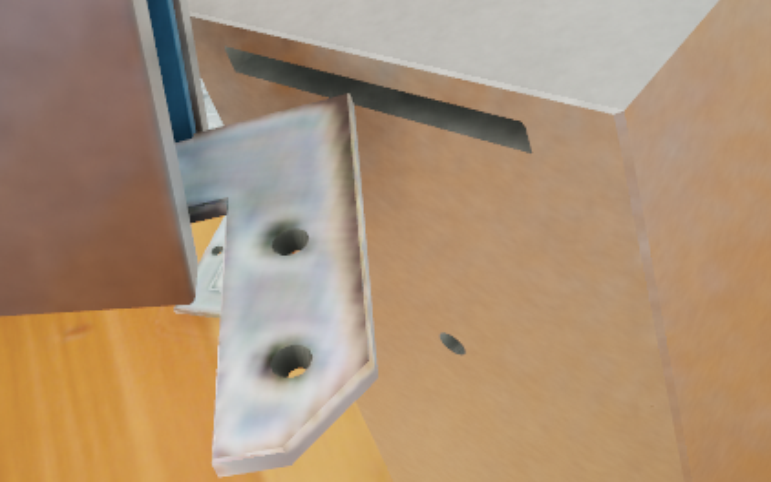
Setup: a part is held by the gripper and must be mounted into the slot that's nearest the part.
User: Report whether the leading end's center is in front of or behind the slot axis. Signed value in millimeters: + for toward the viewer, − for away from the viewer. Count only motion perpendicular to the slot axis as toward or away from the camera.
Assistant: -0.1
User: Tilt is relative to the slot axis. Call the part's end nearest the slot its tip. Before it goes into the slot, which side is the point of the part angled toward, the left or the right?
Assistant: It's angled toward the right.
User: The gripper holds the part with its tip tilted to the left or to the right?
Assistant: The tip is tilted to the right.
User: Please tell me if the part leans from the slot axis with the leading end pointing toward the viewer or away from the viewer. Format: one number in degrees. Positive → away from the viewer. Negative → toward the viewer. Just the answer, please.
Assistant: 1
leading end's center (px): (351, 99)
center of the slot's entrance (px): (359, 93)
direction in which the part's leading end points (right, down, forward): [0.72, -0.61, 0.32]
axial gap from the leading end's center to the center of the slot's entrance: 1.1 mm
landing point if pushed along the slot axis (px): (358, 92)
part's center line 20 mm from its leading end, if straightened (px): (227, 225)
